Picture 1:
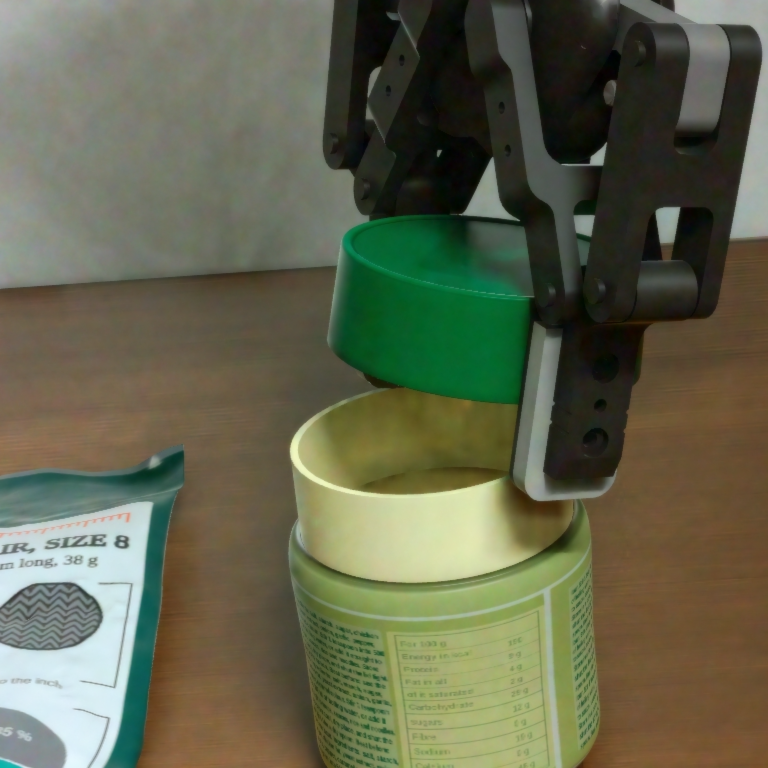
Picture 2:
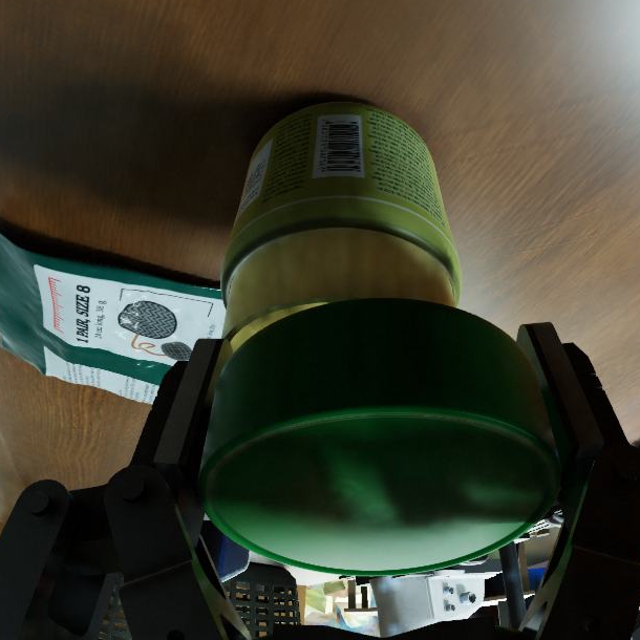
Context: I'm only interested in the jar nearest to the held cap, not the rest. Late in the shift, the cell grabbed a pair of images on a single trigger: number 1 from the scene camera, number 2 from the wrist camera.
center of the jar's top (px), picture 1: (428, 436)
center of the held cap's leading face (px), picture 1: (483, 354)
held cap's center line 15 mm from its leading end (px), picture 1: (491, 288)
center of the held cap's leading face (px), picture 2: (377, 423)
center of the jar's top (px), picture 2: (340, 372)
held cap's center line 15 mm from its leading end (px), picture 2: (379, 483)
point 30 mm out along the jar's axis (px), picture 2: (341, 487)
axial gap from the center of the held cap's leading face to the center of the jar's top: 0.0195 m
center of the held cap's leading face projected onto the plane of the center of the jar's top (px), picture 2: (374, 346)
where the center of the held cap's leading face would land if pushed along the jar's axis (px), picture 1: (491, 435)

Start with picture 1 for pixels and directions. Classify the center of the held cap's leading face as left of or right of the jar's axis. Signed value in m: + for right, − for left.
0.0140

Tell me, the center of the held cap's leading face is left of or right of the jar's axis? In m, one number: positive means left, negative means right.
-0.0140

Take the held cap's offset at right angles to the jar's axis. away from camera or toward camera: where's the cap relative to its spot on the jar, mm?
toward camera, 2.9 mm

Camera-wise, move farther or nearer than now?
Farther

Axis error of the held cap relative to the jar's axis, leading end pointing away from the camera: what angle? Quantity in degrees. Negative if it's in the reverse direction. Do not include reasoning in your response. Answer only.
-6.0

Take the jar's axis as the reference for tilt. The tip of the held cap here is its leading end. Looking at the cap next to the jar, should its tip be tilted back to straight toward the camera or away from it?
Its tip should be tilted back away from the camera.

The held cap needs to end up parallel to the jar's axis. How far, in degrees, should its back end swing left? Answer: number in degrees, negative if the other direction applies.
11.7

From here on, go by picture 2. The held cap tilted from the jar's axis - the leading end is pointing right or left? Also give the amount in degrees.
0.9° right

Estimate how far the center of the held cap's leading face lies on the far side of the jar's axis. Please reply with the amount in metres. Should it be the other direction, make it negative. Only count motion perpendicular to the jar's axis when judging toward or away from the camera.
-0.0117

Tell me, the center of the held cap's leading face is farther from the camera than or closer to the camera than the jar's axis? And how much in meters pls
0.0117 m closer
